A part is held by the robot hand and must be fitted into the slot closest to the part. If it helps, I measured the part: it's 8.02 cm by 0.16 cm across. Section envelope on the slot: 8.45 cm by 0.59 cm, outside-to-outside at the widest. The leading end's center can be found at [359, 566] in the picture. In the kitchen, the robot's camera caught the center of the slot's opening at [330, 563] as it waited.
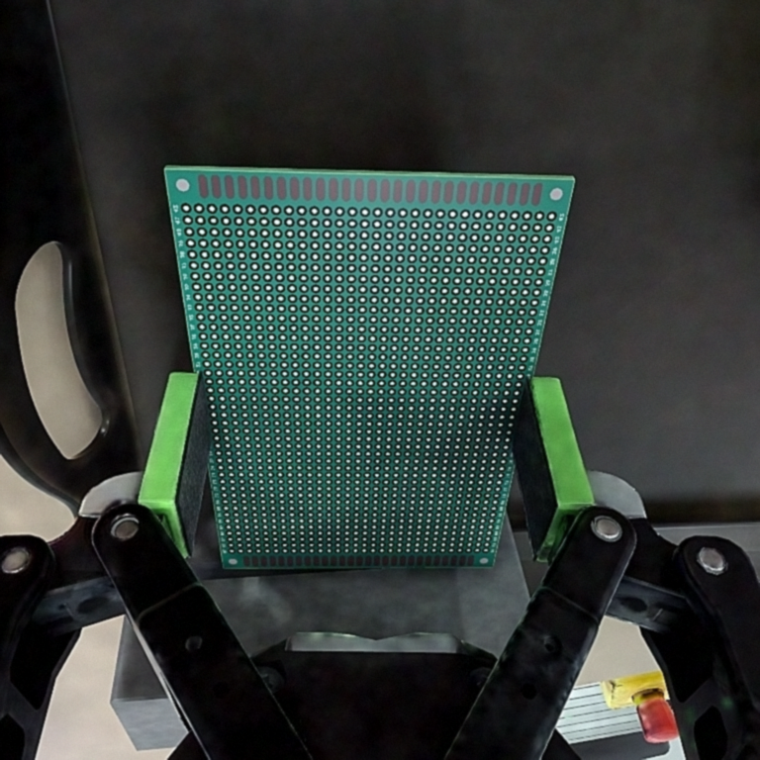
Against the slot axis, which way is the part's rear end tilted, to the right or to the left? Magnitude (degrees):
0 degrees

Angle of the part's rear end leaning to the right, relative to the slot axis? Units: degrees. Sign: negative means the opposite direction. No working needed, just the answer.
0

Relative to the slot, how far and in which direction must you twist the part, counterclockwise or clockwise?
Twist it 4° counterclockwise.

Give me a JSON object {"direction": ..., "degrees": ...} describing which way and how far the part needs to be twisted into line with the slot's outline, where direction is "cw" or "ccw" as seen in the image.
{"direction": "ccw", "degrees": 4}

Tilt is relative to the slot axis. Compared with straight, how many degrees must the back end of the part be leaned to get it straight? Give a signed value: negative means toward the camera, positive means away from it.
-8°

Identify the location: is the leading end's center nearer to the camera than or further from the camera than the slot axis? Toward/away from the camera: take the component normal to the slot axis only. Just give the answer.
Nearer
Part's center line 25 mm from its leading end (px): [361, 508]
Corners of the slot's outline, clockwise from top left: [187, 563], [465, 545], [469, 562], [185, 581]
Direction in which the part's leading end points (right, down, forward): [-0.04, 0.80, 0.60]
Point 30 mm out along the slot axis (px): [329, 504]
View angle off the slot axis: 31 degrees
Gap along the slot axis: 1.9 mm
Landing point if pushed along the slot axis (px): [359, 569]
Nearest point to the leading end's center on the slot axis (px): [330, 559]
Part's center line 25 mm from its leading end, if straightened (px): [361, 518]
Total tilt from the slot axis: 8 degrees
